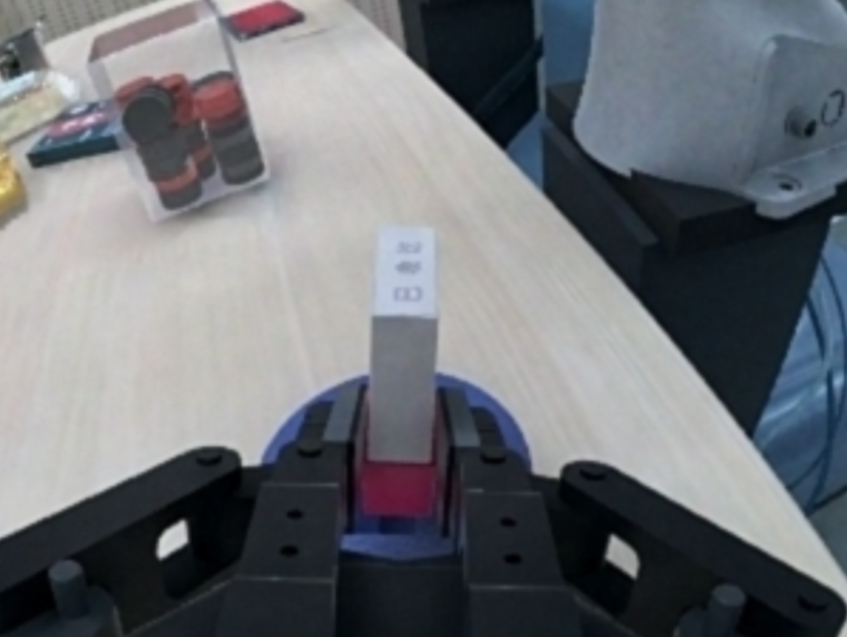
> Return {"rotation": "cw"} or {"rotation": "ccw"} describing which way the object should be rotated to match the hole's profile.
{"rotation": "cw"}
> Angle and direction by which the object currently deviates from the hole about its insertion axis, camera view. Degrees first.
4° counterclockwise
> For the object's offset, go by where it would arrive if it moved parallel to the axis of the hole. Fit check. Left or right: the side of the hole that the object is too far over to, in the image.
Right
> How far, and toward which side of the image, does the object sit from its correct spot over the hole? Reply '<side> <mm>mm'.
right 4.2mm
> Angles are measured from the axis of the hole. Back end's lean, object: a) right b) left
a
